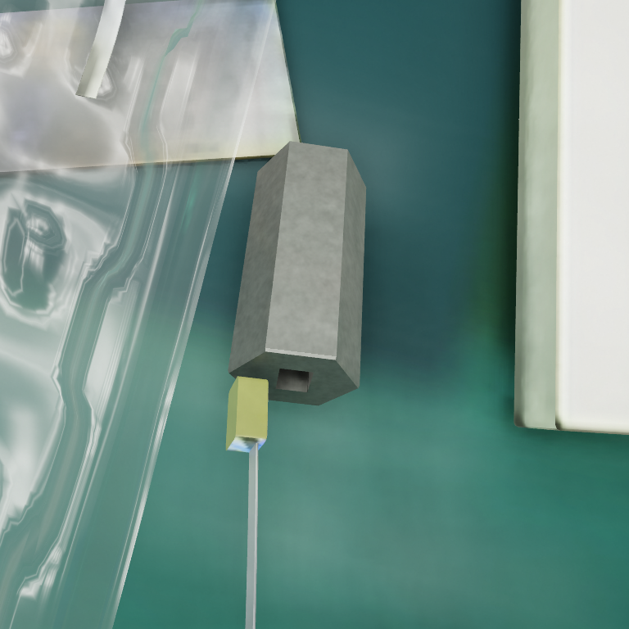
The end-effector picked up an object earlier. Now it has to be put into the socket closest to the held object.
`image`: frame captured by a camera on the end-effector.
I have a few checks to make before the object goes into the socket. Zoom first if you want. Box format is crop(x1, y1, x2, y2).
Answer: crop(20, 300, 320, 600)
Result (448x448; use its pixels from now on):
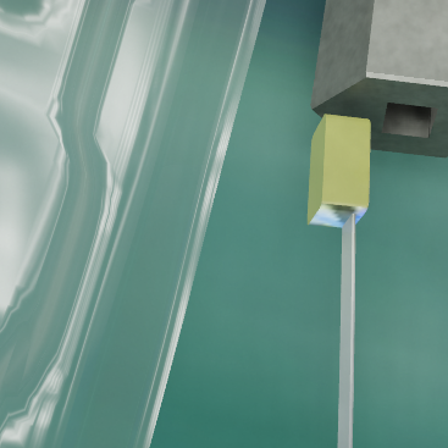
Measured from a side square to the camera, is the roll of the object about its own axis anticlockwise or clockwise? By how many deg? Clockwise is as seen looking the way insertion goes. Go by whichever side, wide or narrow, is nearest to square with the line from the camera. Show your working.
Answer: Across its leading end, its midline runs from [318, 124] to [362, 129]
Square to the camera, that would run from [318, 126] to [363, 127]
So it's rolled about 12° clockwise
Answer: clockwise, 12°
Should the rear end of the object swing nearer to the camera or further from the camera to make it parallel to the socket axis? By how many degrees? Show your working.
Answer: If it were straight, the object would be seen about 66° from end-on
It's seen about 67° from end-on
Its rear end leans 67 - 66 = 1° further from the camera, so its leading end points nearer to the camera
Answer: nearer, 1°
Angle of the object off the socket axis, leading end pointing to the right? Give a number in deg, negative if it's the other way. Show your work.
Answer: Leading end at [340, 127]
30 mm back along its center line: [330, 385]
If it were straight, that would be at [307, 383]
The difference has a component of 23.3 px to the right
At about 9.37 px/mm, that's 23.3 / 9.37 = 2.5 mm
Its rear end leans asin(2.5 / 30) = 5° that way, so its leading end points to the left
Answer: -5
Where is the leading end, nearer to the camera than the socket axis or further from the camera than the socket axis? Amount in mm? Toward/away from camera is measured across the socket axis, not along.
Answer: nearer, 3.3 mm
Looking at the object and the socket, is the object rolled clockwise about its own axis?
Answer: yes
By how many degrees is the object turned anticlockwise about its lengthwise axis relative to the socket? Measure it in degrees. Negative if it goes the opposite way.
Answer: -11
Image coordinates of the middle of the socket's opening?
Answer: [409, 120]
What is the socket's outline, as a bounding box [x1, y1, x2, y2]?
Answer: [381, 102, 438, 138]
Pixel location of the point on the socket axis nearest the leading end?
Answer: [406, 144]
